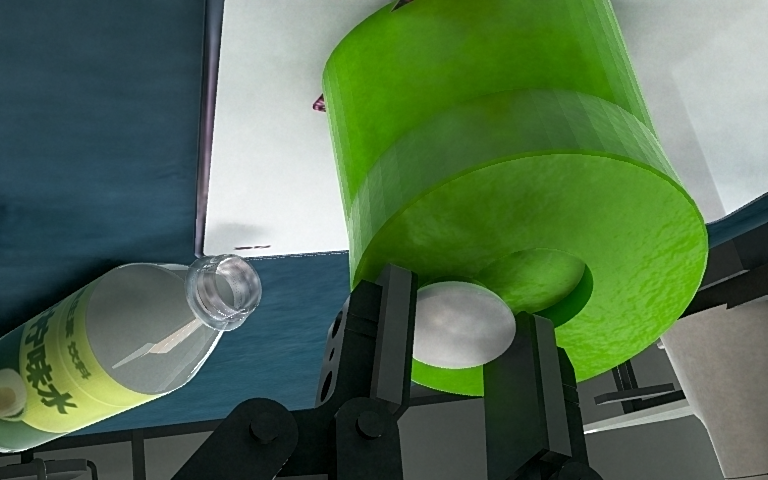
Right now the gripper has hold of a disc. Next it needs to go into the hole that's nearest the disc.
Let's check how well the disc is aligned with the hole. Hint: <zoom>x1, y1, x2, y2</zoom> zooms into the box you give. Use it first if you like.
<zoom>220, 10, 690, 480</zoom>
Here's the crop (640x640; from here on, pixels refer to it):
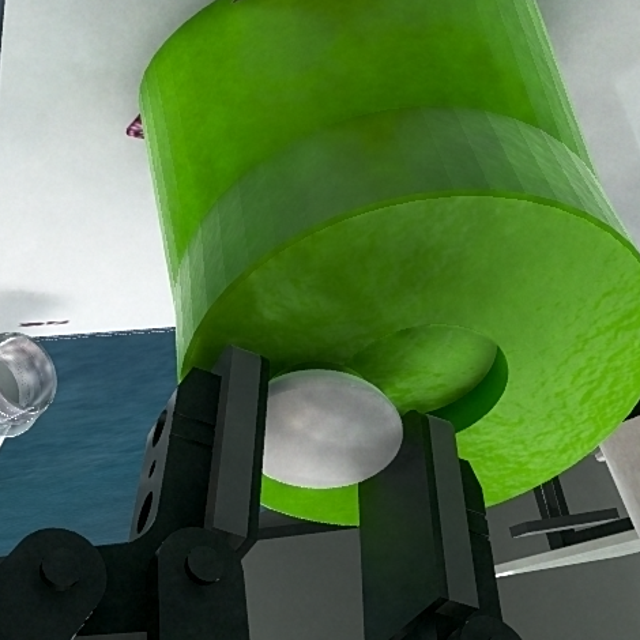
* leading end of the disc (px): [318, 399]
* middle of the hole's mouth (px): [419, 388]
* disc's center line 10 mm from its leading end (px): [318, 443]
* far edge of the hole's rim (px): [429, 442]
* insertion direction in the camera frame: [-0.07, -0.68, 0.73]
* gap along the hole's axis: 2 mm
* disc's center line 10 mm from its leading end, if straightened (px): [326, 443]
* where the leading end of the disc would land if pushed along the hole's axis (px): [316, 391]
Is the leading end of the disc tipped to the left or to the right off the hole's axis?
right
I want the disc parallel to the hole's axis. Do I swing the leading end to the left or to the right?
left
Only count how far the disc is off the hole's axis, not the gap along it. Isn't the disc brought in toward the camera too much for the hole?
Yes
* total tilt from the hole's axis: 8°
